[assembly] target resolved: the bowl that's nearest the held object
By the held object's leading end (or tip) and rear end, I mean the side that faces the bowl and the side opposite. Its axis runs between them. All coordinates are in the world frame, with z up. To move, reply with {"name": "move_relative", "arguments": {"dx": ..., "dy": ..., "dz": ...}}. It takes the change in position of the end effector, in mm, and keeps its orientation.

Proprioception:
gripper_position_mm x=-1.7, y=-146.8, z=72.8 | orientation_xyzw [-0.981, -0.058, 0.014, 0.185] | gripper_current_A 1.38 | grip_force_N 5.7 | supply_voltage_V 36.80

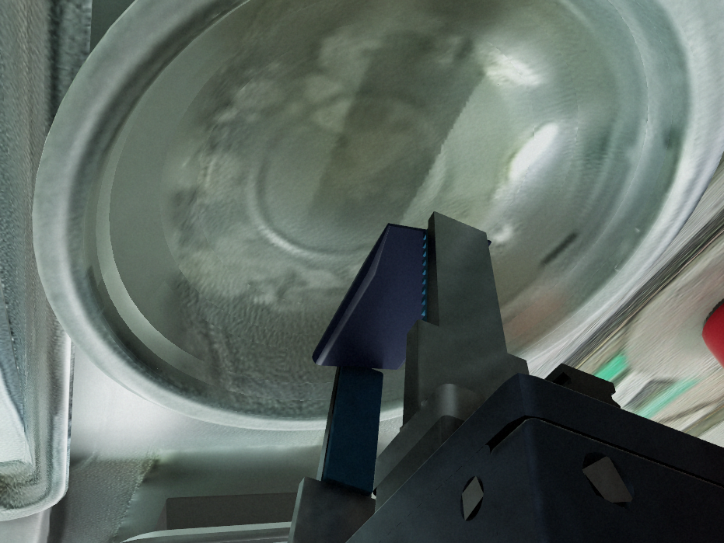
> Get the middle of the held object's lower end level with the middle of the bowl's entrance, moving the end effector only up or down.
{"name": "move_relative", "arguments": {"dx": 0.0, "dy": 0.0, "dz": -2.2}}
